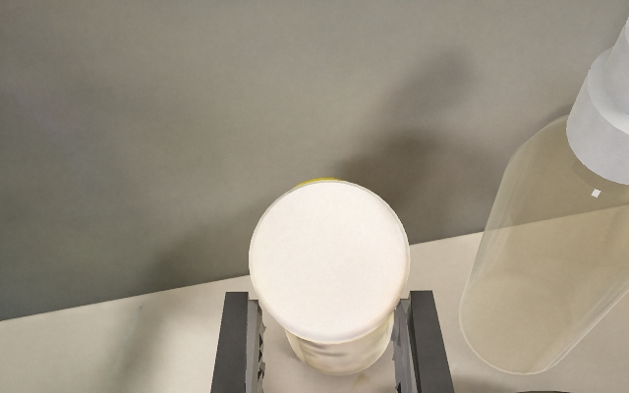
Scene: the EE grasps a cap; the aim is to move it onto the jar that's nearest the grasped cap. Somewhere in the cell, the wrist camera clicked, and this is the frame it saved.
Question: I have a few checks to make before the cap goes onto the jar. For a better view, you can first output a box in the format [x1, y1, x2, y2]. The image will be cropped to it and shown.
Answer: [200, 83, 510, 393]
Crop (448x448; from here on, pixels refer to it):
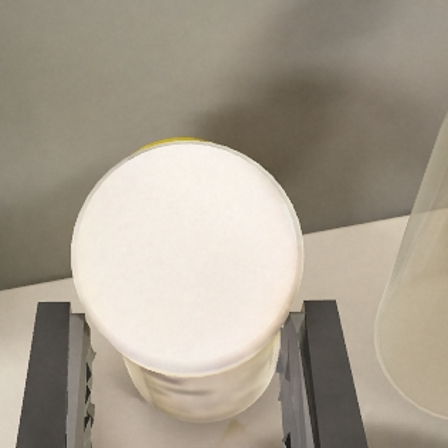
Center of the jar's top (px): (180, 206)
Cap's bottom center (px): (189, 267)
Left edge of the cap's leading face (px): (82, 283)
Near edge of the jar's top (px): (191, 282)
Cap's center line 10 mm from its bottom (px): (187, 254)
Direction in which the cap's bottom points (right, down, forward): [0.05, 0.27, 0.96]
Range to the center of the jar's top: 14.8 cm
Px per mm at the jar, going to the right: 6.2
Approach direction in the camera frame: [0.08, 0.49, 0.87]
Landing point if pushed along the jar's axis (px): (192, 287)
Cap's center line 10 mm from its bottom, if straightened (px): (185, 238)
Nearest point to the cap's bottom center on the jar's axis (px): (177, 184)
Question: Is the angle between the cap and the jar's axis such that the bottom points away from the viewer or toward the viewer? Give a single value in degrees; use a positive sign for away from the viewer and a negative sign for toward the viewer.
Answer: 13
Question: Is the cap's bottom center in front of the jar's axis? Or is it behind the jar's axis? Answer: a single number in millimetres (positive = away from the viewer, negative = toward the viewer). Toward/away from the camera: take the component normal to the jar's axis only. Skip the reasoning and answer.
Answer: -13.8
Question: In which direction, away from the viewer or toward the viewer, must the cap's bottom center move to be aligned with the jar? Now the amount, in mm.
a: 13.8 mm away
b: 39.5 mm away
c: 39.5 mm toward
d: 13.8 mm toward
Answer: a
